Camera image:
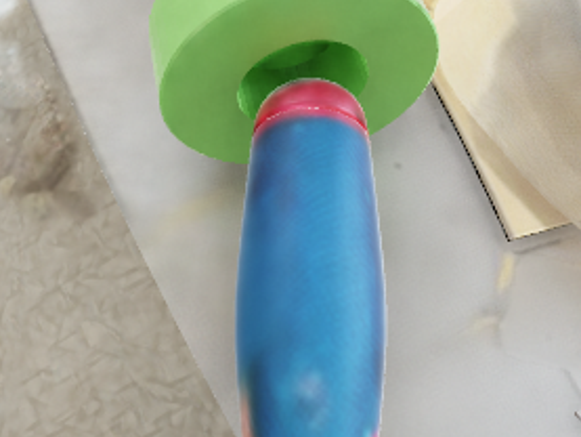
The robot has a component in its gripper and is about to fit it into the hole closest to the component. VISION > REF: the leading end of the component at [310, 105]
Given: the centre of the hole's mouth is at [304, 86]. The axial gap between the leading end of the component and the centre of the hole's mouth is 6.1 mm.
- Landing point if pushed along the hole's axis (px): [304, 86]
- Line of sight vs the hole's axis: 52.1 degrees
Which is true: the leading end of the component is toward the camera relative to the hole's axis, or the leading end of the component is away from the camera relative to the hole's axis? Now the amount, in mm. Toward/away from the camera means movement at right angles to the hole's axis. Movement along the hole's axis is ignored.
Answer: Toward, 0.1 mm
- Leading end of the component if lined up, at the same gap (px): [310, 105]
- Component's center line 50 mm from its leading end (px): [310, 300]
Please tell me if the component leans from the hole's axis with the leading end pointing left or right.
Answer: Right
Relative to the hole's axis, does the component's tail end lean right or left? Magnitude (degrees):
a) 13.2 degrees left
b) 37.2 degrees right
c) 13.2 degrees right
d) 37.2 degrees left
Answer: a
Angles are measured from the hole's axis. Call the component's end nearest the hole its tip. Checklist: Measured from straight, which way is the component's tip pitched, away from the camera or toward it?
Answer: The tip is pitched 6.7° away from the camera.
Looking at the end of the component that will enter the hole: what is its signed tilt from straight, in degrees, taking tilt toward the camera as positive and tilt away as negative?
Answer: -6.7°
